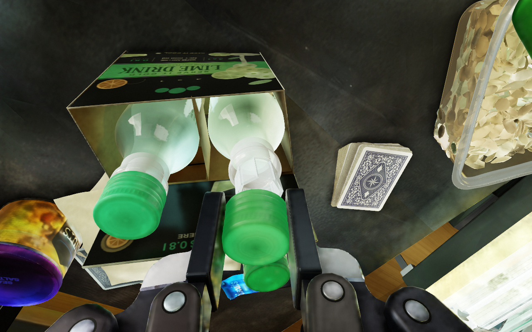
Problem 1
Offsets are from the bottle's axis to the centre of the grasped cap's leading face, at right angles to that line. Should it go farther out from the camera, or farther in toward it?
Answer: Farther in toward the camera, 1.7 mm.

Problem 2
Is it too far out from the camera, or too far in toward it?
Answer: Too far out from the camera, 1.7 mm.

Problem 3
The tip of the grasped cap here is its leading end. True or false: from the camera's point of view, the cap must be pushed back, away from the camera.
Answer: False

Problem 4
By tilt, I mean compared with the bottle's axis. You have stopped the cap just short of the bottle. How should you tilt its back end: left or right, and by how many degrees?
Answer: Right, 7°

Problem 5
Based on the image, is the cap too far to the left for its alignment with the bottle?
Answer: Yes

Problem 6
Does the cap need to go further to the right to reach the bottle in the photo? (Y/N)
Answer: Y
